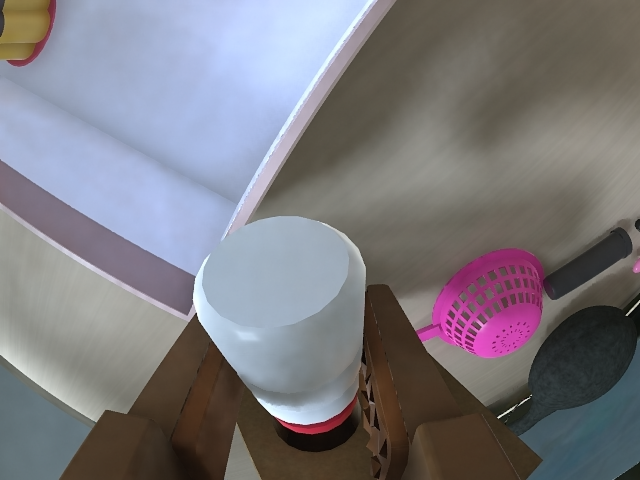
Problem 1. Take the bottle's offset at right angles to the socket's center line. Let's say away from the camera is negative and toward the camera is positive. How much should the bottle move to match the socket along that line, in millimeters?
-3 mm

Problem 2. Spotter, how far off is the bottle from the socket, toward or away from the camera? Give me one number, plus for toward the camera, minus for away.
+3 mm

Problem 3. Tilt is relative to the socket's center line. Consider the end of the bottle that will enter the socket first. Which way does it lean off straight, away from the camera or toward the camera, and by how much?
Away from the camera, 12°

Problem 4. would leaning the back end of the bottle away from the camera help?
yes

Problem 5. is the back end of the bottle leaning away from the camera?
no

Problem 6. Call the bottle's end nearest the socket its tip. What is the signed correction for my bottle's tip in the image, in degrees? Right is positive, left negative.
-2°
